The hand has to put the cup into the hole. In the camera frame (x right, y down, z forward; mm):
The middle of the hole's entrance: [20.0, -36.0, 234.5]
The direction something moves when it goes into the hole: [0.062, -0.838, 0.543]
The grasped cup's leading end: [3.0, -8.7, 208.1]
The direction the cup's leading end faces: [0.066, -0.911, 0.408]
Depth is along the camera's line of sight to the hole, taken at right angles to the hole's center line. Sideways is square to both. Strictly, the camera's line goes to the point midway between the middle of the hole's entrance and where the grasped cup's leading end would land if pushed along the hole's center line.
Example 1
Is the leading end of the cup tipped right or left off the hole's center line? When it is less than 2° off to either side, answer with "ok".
ok
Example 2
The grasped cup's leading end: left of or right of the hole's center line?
left
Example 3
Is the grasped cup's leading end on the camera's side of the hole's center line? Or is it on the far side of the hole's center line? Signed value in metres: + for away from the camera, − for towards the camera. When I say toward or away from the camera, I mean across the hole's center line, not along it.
-0.0075
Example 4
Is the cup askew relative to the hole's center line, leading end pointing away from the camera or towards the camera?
towards
